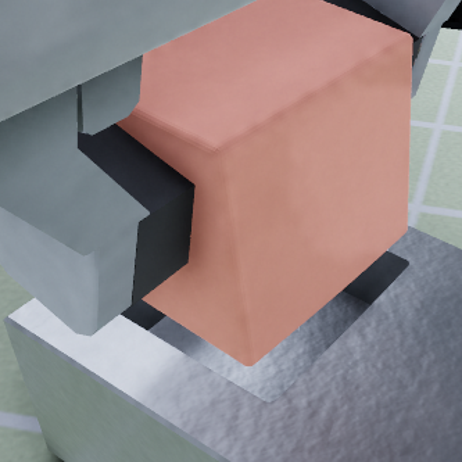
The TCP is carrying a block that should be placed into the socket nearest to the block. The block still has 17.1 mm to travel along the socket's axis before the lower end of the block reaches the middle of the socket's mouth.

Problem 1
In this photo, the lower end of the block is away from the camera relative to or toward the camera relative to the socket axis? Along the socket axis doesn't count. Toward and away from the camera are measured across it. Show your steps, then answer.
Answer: Lower end at [244, 241], socket at [258, 279]
Gap along the axis ≈ 17.1 mm
Pushed straight in, it lands at [251, 322]
Its miss has a component of 41.9 px toward the camera
Scale that way ≈ 4.36 px/mm
Offset = 41.9 / 4.36 = 9.6 mm
So: Toward
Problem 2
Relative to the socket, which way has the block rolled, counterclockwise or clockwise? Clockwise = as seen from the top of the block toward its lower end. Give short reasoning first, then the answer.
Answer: Across its lower end, its midline runs from [151, 310] to [319, 183]
Matched to the socket, that would run from [154, 312] to [317, 182]
So it's rolled about 2° clockwise
So: Clockwise
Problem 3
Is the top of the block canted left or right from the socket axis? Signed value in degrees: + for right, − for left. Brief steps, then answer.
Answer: Lower end at [244, 241]
30 mm back along its center line: [228, 61]
If it were straight, that would be at [226, 59]
The difference has a component of 1.8 px right
At about 8.24 px/mm, that's 1.8 / 8.24 = 0.2 mm
Its top leans asin(0.2 / 30) = 0° that way
So: 0
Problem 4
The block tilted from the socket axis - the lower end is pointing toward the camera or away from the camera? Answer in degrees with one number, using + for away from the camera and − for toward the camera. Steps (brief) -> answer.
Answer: If it were straight, the block would be seen about 49° from end-on
It's seen about 48° from end-on
Its top leans 49 - 48 = 1° toward the camera, so its lower end points away from the camera
So: 1
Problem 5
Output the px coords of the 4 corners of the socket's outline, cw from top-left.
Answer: [91, 298], [247, 185], [412, 262], [272, 406]
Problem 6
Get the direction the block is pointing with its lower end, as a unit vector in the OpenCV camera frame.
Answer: [-0.07, 0.80, 0.60]
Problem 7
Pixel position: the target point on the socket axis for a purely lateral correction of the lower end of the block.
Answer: [251, 199]
